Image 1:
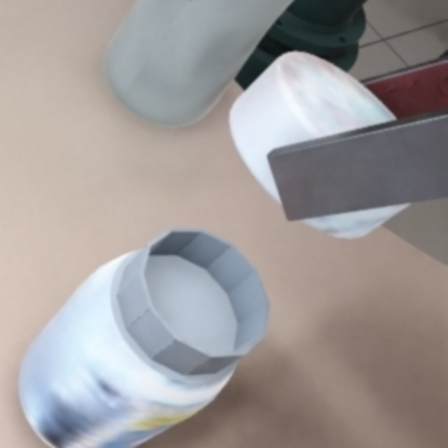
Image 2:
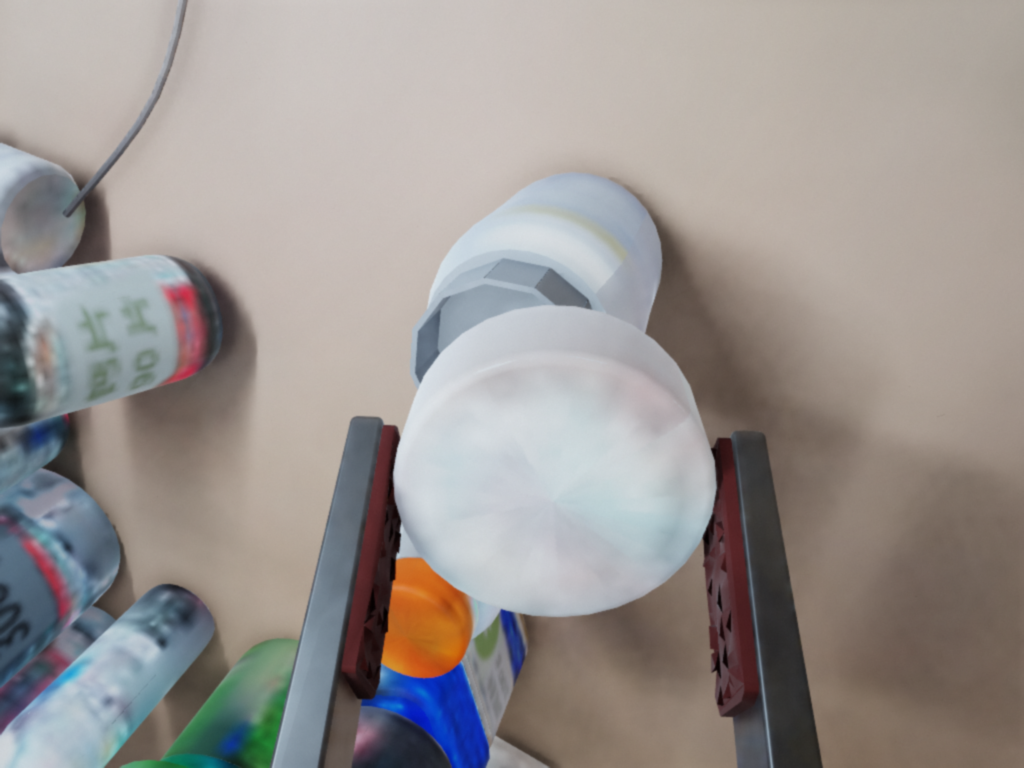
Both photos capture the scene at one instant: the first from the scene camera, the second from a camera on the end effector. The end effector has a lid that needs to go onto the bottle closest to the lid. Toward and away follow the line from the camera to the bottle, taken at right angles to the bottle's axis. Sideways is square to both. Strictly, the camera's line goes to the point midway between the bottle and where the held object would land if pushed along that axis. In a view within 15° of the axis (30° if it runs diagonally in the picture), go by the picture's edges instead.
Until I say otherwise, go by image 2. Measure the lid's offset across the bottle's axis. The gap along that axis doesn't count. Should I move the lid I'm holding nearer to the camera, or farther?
I should move it farther.

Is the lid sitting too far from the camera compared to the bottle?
No

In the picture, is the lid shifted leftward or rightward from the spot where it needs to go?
It's shifted rightward.

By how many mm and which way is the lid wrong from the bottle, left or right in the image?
16.3 mm right
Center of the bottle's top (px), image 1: (206, 289)
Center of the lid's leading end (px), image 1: (299, 165)
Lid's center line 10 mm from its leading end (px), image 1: (326, 142)
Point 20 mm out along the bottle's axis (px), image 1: (243, 258)
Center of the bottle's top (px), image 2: (498, 371)
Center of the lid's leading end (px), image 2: (553, 434)
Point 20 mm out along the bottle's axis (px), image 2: (472, 408)
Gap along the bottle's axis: 40.0 mm
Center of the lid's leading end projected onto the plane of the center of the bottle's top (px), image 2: (591, 351)
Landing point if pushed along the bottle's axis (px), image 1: (222, 236)

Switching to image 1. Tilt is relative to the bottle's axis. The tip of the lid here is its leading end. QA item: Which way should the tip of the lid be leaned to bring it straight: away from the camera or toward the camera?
The tip should be leaned 12° away from the camera.

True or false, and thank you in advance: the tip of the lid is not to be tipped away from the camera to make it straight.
False

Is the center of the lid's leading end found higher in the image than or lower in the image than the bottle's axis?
Higher

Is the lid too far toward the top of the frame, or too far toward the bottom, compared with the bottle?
Too far toward the top
